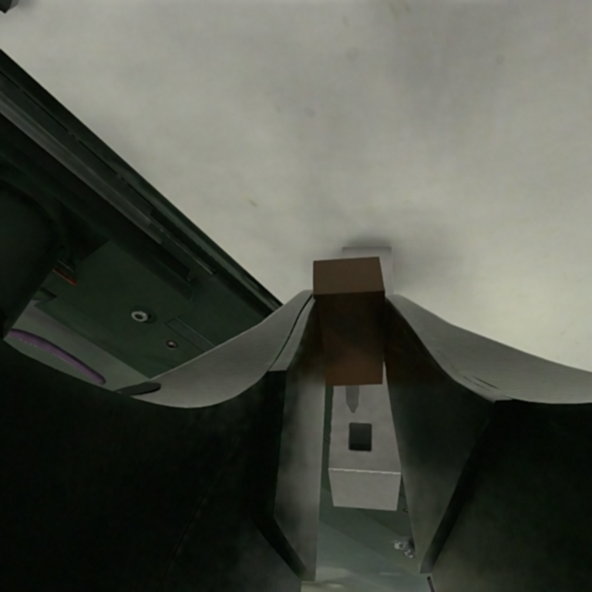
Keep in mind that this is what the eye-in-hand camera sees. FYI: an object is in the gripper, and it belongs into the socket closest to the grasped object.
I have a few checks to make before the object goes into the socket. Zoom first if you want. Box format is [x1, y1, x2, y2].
[260, 300, 450, 490]
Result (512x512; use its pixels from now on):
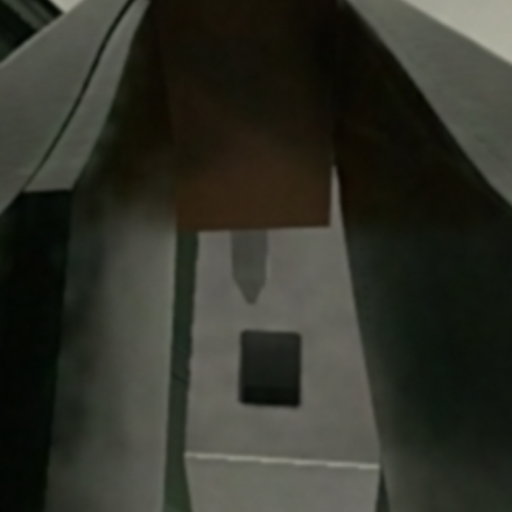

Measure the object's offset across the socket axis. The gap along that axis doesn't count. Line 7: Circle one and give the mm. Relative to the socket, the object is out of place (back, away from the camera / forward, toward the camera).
Forward, toward the camera, 6 mm

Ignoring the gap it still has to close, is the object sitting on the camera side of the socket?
Yes

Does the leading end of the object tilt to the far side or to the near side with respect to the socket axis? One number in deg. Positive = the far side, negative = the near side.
-5

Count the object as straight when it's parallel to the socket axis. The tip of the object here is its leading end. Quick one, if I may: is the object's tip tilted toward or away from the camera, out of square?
Toward

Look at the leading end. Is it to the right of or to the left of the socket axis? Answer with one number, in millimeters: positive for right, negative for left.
-2

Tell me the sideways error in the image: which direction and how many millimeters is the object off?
Left, 2 mm

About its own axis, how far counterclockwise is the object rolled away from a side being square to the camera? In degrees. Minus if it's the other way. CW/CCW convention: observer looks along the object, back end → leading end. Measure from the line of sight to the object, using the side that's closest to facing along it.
1
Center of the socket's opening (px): (270, 367)
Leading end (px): (251, 291)
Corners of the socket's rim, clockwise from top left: (240, 329), (301, 332), (301, 408), (237, 404)
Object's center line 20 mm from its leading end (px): (246, 181)
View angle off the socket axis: 26°
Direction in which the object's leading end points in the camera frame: [0.11, 0.75, 0.66]
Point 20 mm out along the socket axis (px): (268, 295)
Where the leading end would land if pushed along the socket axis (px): (256, 407)
